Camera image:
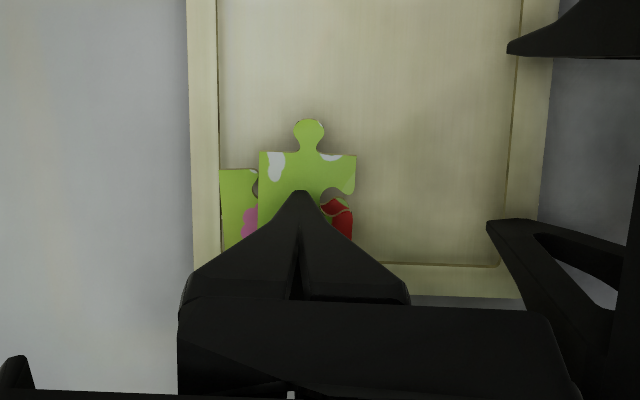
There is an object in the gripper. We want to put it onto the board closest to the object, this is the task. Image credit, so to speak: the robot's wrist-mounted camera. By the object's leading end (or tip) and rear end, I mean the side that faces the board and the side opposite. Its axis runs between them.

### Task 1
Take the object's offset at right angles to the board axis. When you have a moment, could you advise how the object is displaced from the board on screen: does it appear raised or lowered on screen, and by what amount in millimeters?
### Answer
Lowered, 23.1 mm
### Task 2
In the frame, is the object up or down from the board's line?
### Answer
It's down from the line in the frame.
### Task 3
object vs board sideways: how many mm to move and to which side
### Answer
17.7 mm, right
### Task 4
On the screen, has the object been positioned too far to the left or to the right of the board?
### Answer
It has been positioned too far to the left.
